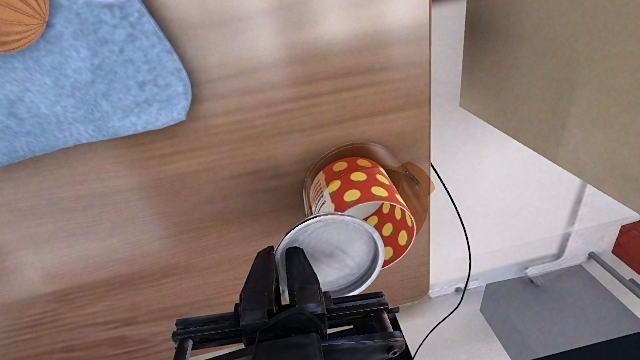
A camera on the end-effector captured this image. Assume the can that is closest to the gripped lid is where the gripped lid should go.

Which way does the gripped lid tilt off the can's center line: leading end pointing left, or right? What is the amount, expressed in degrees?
left, 0.9°
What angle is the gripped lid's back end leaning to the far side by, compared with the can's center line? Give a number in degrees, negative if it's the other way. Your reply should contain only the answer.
-4.6
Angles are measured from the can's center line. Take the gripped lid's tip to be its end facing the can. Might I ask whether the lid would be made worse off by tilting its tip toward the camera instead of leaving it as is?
No
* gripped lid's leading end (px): [327, 252]
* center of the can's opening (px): [369, 240]
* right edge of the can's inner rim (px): [414, 226]
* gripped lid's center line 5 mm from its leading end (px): [328, 257]
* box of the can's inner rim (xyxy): [322, 202, 414, 273]
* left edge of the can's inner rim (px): [323, 254]
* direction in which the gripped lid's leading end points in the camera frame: [-0.15, -0.46, 0.87]
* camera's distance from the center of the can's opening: 20.9 cm
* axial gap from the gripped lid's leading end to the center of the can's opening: 5 mm
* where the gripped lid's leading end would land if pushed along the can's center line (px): [326, 246]
